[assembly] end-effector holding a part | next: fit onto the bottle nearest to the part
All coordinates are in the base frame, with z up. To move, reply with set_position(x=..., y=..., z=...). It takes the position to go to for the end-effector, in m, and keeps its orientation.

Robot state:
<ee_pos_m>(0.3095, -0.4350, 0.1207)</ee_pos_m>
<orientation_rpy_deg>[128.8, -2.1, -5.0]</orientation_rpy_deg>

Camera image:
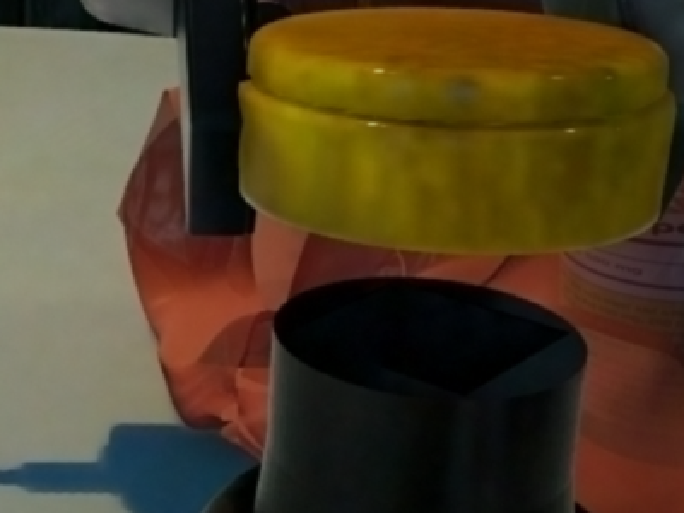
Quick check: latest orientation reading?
[128.8, -2.1, -5.0]
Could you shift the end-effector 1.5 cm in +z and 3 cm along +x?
set_position(x=0.3395, y=-0.4350, z=0.1357)
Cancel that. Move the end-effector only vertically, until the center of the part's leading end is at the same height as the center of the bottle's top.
set_position(x=0.3095, y=-0.4350, z=0.1049)
